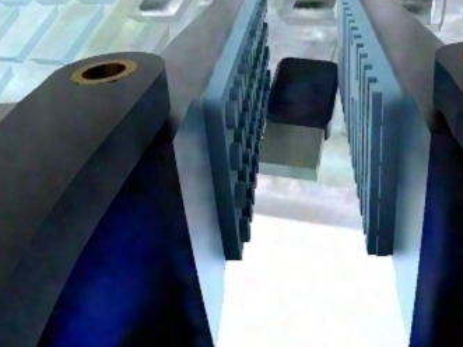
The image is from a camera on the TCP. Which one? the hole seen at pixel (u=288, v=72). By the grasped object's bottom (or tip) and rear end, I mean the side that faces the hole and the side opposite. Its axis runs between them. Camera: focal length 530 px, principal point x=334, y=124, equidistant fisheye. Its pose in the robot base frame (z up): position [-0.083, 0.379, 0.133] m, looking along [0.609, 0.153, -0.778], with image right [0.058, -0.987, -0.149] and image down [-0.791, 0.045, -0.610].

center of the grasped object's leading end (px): x=300, y=125
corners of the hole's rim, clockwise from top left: x=273, y=25, x=340, y=28, x=307, y=129, x=231, y=121
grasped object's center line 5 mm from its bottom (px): x=299, y=111
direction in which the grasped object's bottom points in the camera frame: [-0.01, 0.62, 0.79]
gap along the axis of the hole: 5 mm
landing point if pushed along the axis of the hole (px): x=305, y=140
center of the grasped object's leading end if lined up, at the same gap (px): x=284, y=57
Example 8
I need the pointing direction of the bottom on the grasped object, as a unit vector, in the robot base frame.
[-0.01, 0.15, -0.99]
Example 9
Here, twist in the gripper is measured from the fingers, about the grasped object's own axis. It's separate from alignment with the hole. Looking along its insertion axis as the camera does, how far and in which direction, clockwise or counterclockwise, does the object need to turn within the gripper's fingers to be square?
It needs to turn 11.3° counterclockwise in the fingers.
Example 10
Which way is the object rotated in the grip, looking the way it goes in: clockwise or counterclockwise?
clockwise
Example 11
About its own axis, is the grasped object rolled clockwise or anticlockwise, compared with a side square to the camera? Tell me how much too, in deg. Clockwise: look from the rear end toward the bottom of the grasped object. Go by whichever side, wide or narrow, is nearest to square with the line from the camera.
clockwise, 13.6°
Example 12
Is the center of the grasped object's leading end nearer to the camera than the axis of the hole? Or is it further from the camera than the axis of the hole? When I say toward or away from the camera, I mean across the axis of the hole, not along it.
nearer
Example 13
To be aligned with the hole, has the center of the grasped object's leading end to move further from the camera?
yes
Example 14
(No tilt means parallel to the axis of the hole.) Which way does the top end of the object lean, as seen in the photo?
Right
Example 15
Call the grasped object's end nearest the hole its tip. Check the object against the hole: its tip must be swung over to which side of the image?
Right
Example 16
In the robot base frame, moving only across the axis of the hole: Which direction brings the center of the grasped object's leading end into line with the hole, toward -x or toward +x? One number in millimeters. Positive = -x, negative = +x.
-22
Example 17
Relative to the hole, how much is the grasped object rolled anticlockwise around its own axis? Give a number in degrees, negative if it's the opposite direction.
+5.3
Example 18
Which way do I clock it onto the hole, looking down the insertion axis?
Clockwise
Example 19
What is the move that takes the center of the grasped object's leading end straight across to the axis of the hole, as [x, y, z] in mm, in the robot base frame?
[21.8, 6.4, 0.0]
